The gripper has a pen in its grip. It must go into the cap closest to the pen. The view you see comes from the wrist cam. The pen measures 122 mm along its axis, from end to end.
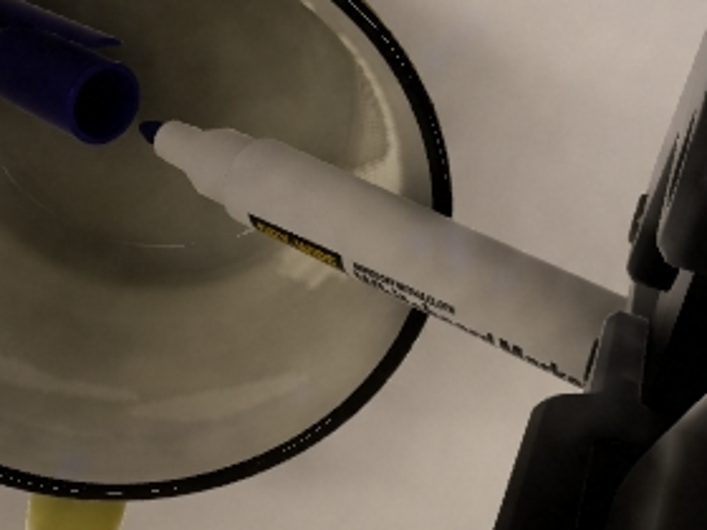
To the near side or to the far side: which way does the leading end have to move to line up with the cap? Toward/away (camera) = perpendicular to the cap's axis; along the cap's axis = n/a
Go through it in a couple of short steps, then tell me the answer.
Leading end at (141, 126), cap at (105, 104)
Gap along the axis ≈ 7.6 mm
Pushed straight in, it lands at (113, 112)
Its miss has a component of 11.1 px to the far side
Scale that way ≈ 4.33 px/mm
Offset = 11.1 / 4.33 = 2.6 mm
=> Near side
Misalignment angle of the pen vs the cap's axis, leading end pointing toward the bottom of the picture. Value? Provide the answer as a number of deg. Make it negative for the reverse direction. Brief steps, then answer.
Leading end at (141, 126)
50 mm back along its center line: (353, 225)
If it were straight, that would be at (351, 227)
The difference has a component of 2.3 px toward the top of the picture
At about 6.24 px/mm, that's 2.3 / 6.24 = 0.4 mm
Its back end leans asin(0.4 / 50) = 0° that way
=> 0
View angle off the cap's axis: 43 degrees
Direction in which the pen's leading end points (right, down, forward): [-0.83, -0.36, 0.42]
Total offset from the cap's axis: 2.7 mm
